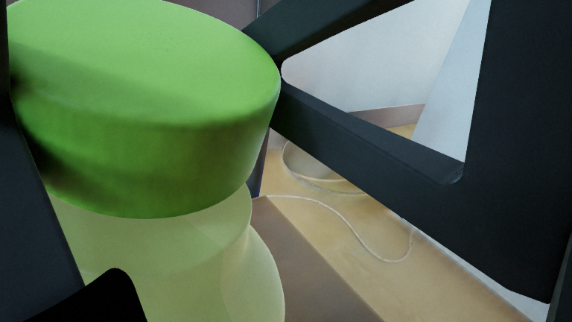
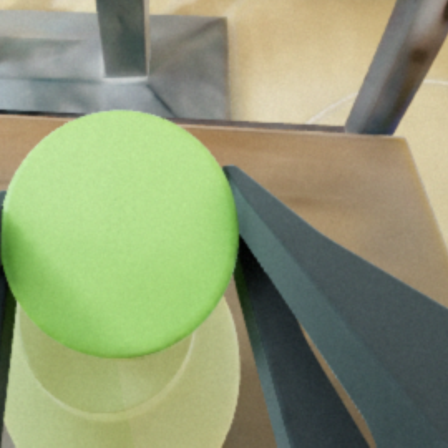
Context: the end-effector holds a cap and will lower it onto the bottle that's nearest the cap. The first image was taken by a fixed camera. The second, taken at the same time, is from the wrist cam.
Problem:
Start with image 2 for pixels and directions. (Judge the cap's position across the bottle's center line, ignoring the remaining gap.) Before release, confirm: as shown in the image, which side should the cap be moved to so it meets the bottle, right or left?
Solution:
Left

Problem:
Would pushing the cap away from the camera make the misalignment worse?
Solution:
Yes

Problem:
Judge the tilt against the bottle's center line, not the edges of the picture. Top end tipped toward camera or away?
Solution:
toward

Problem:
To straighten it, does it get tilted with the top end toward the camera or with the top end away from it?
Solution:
Top away

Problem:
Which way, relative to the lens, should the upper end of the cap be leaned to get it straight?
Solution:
Away from the lens
